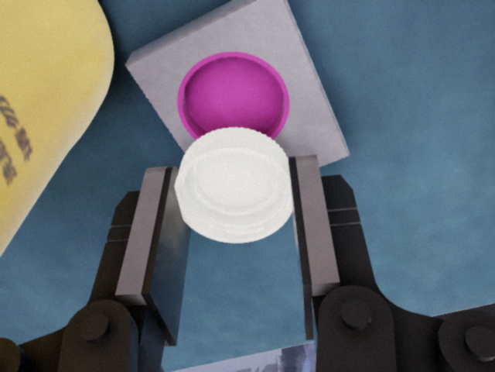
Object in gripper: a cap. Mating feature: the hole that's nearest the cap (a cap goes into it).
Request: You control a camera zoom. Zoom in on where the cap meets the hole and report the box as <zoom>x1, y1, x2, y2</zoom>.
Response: <zoom>120, 0, 370, 250</zoom>
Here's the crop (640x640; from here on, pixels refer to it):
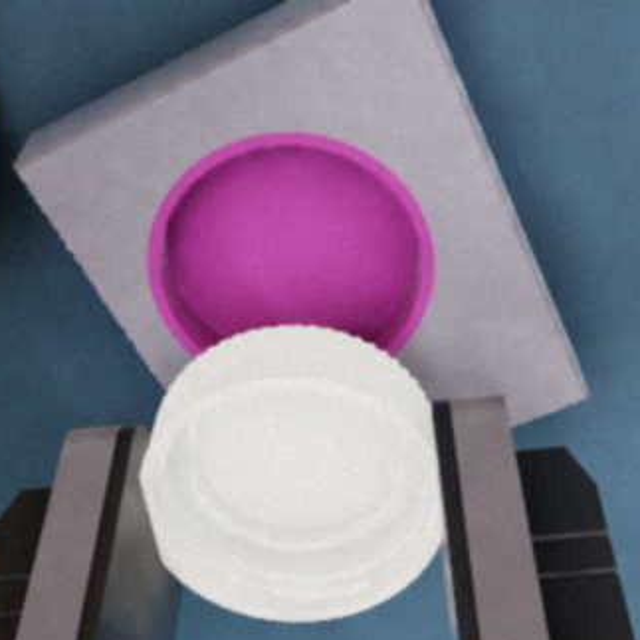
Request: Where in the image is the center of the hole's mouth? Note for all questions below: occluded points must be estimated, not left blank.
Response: [290, 272]
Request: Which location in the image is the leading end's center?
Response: [297, 443]
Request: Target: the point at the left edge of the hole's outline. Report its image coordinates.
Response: [159, 264]
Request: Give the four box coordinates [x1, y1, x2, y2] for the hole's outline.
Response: [159, 144, 422, 383]
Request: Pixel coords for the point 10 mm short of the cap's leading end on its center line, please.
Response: [293, 504]
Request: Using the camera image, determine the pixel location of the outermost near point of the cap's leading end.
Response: [304, 320]
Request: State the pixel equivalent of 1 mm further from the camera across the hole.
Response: 7.7
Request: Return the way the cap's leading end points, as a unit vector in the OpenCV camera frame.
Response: [0.02, -0.60, 0.80]
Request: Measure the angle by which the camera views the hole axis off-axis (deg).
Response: 27°
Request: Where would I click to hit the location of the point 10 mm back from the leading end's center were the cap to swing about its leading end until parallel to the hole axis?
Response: [294, 504]
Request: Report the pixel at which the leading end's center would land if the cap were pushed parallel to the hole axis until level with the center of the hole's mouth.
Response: [302, 322]
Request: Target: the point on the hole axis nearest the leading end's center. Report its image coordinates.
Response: [283, 389]
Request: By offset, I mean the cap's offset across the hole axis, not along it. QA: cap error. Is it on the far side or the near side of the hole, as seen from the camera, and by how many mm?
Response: Far side, 6.6 mm
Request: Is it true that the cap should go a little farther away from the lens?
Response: No
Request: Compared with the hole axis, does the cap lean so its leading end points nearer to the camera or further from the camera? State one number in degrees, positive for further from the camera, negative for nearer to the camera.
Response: 0
